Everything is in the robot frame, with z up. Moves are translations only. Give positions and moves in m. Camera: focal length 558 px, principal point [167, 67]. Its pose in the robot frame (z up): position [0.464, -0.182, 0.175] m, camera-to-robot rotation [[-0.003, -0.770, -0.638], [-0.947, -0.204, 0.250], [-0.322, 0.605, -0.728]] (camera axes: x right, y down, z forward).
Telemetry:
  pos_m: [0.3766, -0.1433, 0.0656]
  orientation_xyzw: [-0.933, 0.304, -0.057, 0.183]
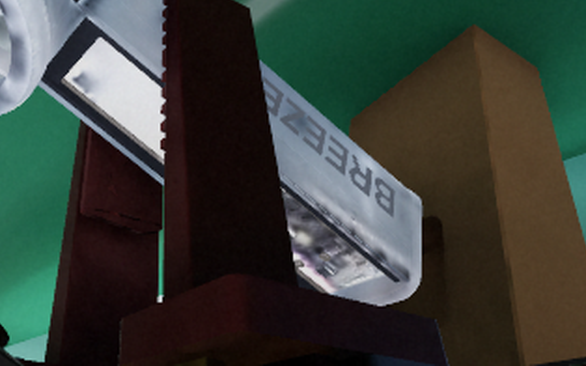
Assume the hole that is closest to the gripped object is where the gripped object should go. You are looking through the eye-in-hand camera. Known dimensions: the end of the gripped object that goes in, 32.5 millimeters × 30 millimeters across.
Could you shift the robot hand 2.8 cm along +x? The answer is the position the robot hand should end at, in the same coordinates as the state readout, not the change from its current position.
[0.4046, -0.1433, 0.0656]

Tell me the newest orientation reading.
[-0.933, 0.304, -0.057, 0.183]

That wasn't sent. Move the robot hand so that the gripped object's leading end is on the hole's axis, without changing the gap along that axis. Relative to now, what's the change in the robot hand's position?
[-0.0016, 0.0009, 0.0026]
